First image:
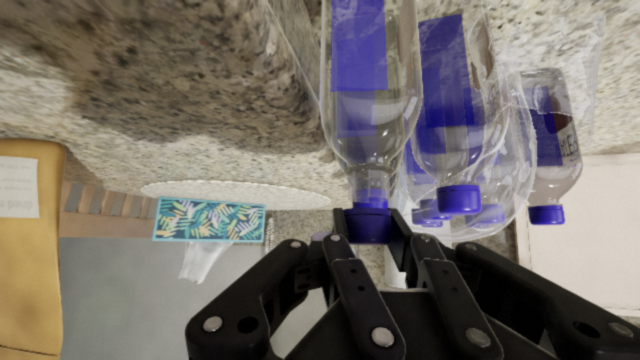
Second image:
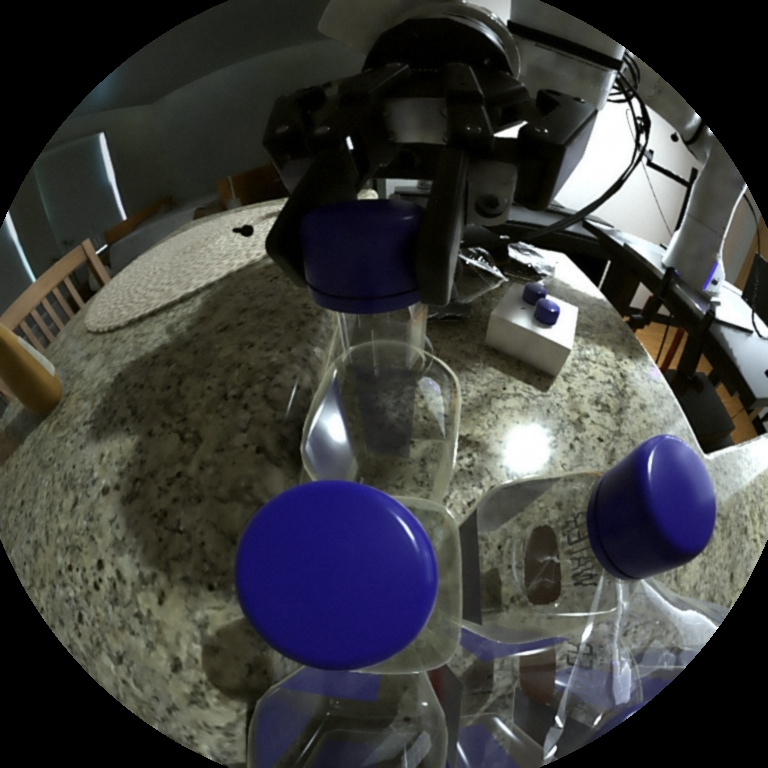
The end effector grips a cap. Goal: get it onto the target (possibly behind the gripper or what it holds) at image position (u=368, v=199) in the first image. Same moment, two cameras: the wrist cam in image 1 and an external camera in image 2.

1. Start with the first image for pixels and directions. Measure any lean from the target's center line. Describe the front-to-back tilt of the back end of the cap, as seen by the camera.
Leaning toward the camera

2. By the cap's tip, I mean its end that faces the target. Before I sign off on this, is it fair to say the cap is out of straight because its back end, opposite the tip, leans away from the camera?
No

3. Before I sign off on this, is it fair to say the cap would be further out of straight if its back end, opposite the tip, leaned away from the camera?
No

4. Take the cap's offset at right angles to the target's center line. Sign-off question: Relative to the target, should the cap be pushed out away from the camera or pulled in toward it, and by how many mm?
In toward the camera, 2 mm

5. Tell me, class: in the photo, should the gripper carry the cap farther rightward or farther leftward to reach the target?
It should carry it farther rightward.

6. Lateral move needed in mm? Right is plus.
2 mm

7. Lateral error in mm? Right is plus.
-2 mm
